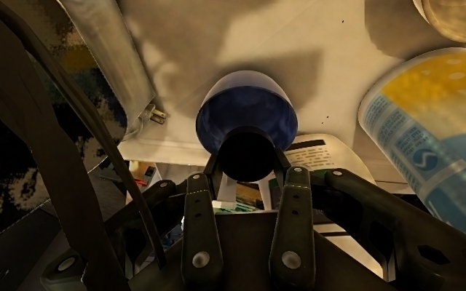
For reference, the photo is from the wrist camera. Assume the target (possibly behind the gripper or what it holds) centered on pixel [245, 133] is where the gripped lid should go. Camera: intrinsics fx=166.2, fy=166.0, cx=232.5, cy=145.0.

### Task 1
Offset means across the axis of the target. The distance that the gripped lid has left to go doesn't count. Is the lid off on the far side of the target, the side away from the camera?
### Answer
No

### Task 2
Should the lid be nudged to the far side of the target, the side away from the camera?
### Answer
Yes

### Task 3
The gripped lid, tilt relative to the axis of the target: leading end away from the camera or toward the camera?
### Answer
away

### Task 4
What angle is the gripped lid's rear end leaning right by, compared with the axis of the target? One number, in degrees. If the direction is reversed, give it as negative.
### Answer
0

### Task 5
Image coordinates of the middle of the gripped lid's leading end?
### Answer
(246, 150)

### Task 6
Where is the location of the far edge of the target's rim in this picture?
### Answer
(245, 164)

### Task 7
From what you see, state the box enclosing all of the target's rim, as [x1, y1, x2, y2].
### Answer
[197, 87, 296, 164]

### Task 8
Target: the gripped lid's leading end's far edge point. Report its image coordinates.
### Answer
(246, 172)

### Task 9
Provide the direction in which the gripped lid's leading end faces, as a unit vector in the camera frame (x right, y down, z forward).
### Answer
[0.07, -0.45, 0.89]

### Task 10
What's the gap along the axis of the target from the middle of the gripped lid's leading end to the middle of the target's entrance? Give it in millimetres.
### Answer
30 mm

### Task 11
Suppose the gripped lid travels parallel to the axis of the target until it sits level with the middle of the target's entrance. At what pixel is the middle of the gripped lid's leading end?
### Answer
(246, 129)
